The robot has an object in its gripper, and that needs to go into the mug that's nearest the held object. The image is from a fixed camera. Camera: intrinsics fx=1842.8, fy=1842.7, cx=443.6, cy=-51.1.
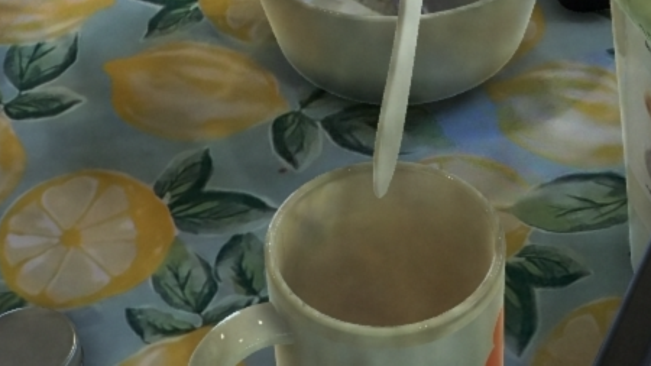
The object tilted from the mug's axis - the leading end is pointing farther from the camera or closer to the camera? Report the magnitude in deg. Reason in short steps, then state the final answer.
Leading end at [379, 196]
50 mm back along its center line: [398, 88]
If it were straight, that would be at [374, 86]
The difference has a component of 2.0 px closer to the camera
At about 1.96 px/mm, that's 2.0 / 1.96 = 1.0 mm
Its back end leans asin(1.0 / 50) = 1° that way, so its leading end points farther from the camera
Answer: 1° farther
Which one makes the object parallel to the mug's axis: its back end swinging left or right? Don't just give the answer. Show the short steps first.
Leading end at [379, 196]
50 mm back along its center line: [398, 88]
If it were straight, that would be at [374, 86]
The difference has a component of 23.1 px right
At about 3.03 px/mm, that's 23.1 / 3.03 = 7.6 mm
Its back end leans asin(7.6 / 50) = 9° that way, so its leading end points left
Answer: Left
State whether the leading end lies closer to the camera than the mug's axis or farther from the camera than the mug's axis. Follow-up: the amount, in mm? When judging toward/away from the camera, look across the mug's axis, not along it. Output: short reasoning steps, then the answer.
Leading end at [379, 196], mug at [384, 243]
Gap along the axis ≈ 9.7 mm
Pushed straight in, it lands at [380, 217]
Its miss has a component of 26.3 px farther from the camera
Scale that way ≈ 2.05 px/mm
Offset = 26.3 / 2.05 = 12.8 mm
Answer: 12.8 mm farther
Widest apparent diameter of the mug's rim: 219 px
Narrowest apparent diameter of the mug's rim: 157 px
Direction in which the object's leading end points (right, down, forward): [-0.14, 0.79, 0.59]
